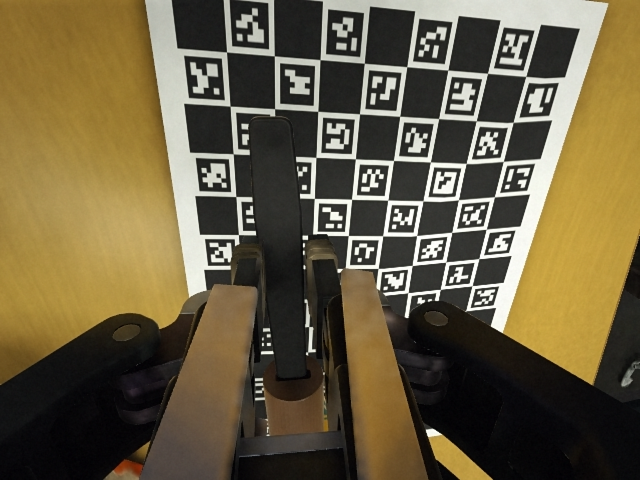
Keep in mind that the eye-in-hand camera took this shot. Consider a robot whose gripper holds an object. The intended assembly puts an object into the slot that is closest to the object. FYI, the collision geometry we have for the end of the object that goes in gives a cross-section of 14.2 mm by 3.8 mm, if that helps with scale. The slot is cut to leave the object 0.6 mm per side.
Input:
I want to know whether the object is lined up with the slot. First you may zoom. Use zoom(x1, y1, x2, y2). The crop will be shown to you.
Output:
zoom(220, 260, 380, 420)
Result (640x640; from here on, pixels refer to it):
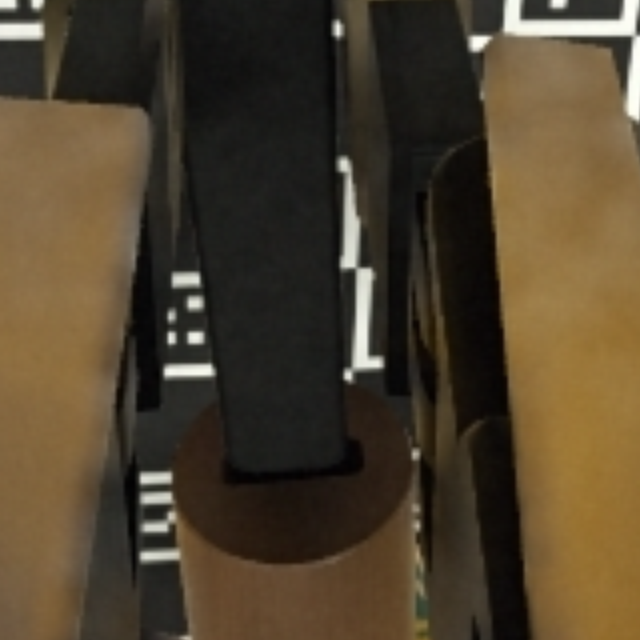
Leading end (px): (289, 461)
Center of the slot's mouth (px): (292, 461)
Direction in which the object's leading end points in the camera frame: [0.02, 0.89, 0.46]
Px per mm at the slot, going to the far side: 7.3
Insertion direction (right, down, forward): [0.01, 0.89, 0.46]
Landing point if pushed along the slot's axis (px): (290, 482)
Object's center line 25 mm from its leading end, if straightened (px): (276, 279)
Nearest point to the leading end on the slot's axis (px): (291, 440)
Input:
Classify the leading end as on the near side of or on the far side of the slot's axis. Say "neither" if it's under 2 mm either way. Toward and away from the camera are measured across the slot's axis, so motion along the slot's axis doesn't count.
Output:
Near side
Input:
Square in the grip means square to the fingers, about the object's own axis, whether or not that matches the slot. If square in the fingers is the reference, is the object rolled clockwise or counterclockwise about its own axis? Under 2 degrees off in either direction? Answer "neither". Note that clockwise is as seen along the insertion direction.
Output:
neither
